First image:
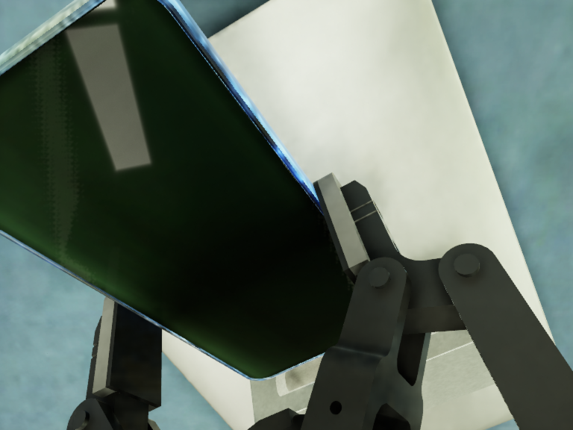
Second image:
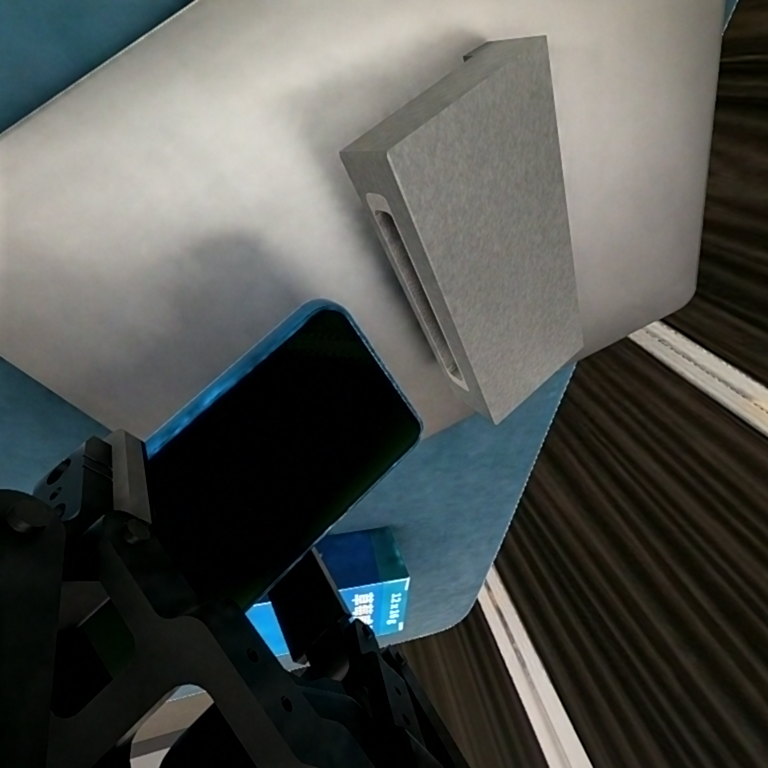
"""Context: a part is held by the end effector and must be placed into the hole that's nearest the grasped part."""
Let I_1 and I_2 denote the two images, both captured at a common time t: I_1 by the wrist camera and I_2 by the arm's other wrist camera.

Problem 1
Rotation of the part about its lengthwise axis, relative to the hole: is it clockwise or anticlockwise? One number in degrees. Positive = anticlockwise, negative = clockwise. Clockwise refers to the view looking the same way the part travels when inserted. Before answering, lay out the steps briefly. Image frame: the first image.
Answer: Across its leading end, its midline runs from (265, 373) to (393, 315)
Matched to the hole, that would run from (265, 373) to (393, 315)
So it's rolled about 0°
Final answer: 0
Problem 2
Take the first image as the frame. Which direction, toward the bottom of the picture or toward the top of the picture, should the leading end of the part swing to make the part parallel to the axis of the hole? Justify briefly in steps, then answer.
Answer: Leading end at (326, 345)
50 mm back along its center line: (272, 297)
If it were straight, that would be at (275, 291)
The difference has a component of 5.1 px toward the bottom of the picture
At about 2.27 px/mm, that's 5.1 / 2.27 = 2.2 mm
Its tail end leans asin(2.2 / 50) = 3° that way, so its leading end points toward the top of the picture
Final answer: down
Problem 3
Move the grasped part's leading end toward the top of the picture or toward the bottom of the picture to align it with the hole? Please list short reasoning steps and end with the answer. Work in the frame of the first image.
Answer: Leading end at (326, 345), hole at (354, 353)
Gap along the axis ≈ 25.4 mm
Pushed straight in, it lands at (346, 366)
Its miss has a component of 11.8 px toward the bottom of the picture
Scale that way ≈ 1.95 px/mm
Offset = 11.8 / 1.95 = 6.1 mm
Final answer: up
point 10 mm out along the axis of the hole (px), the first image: (347, 344)
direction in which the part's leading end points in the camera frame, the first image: [0.48, 0.56, 0.68]
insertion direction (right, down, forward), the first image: [0.45, 0.61, 0.66]
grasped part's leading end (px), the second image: (386, 368)
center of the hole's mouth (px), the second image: (425, 309)
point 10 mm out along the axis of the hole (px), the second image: (404, 326)
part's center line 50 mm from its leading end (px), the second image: (279, 467)
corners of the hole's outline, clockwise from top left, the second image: (371, 208), (390, 212), (465, 383), (448, 372)
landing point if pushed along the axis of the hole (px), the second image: (438, 324)
